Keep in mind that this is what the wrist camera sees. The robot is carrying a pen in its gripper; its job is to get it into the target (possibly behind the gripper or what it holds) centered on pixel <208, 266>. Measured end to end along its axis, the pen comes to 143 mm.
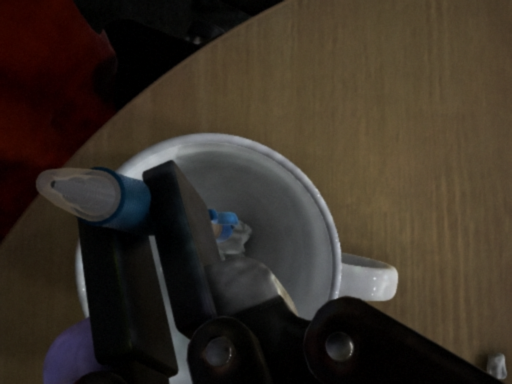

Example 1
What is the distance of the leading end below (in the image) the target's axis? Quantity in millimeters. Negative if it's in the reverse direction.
-17
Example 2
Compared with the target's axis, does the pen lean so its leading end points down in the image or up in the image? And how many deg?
down, 7 degrees
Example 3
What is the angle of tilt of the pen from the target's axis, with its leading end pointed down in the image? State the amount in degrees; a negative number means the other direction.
7
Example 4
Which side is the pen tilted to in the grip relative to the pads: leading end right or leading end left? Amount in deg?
0 degrees
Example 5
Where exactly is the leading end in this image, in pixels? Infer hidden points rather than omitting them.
(227, 231)
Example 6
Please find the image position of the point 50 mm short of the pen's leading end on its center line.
(198, 224)
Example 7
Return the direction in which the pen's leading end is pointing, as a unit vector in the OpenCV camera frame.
[0.13, 0.12, 0.98]
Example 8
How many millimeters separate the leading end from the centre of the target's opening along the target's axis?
Hard to tell from nearly end-on: about 17 to 42 mm. A side view would help.
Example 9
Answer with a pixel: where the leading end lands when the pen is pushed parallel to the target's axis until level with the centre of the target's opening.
(230, 228)
